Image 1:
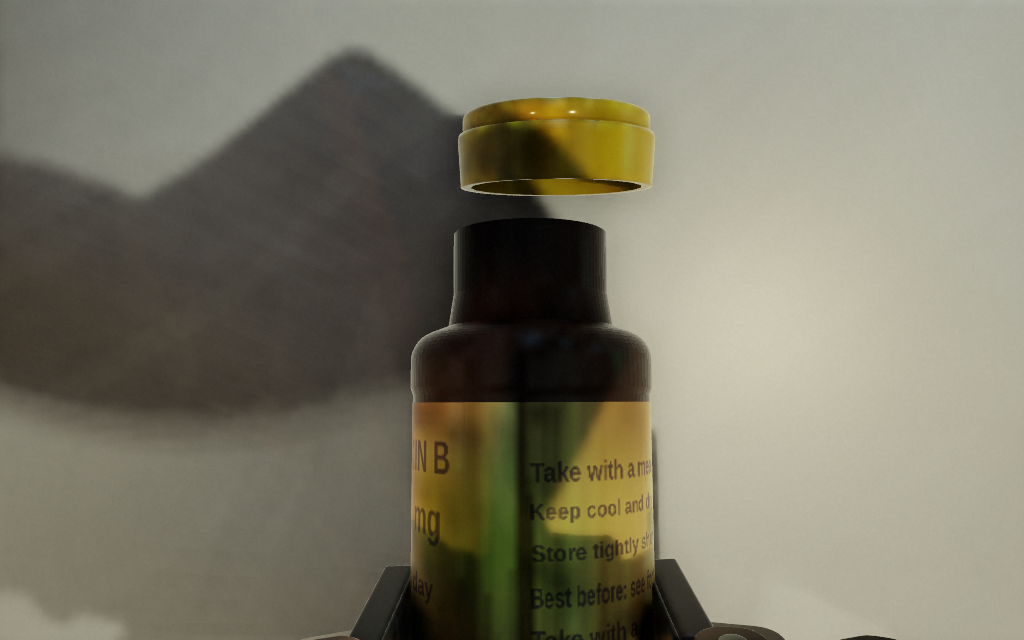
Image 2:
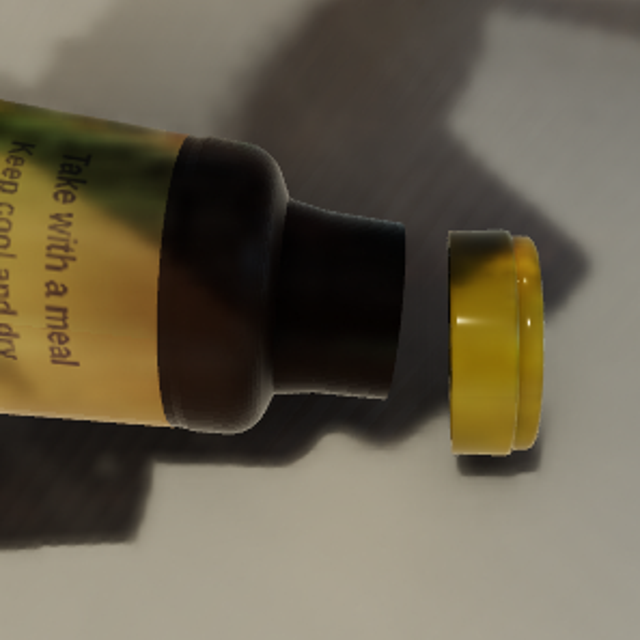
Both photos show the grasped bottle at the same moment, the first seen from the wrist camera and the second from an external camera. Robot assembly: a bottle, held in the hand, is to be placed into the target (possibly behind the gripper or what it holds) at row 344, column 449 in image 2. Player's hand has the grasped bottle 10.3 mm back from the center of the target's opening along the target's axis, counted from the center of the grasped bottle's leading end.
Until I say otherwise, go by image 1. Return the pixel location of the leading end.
(530, 236)

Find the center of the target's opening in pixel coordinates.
(555, 188)

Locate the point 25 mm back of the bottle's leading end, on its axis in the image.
(530, 354)

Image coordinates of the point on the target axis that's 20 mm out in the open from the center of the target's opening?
(555, 281)

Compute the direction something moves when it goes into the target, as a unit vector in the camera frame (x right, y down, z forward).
[0.00, -1.00, -0.08]

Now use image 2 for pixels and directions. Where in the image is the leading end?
(392, 312)

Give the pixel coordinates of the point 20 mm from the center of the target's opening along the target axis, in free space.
(338, 344)

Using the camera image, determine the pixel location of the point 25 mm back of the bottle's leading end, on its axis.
(248, 293)

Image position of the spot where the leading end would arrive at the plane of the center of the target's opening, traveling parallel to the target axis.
(449, 313)

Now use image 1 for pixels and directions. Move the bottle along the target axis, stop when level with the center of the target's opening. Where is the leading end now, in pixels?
(529, 187)

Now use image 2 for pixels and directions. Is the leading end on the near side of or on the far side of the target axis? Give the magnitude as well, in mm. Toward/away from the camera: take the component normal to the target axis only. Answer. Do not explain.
1.7 mm to the far side

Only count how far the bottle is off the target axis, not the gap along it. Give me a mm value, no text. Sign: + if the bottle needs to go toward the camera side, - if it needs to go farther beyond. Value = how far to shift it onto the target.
1.7

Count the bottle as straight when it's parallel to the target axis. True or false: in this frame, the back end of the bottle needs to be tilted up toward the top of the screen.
False

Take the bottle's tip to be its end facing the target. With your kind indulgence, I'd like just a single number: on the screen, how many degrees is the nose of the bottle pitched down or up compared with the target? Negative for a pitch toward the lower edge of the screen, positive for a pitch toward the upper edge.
-6.9°

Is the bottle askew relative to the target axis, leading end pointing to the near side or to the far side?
Far side

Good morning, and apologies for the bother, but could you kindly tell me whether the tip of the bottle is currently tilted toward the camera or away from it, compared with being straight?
Away
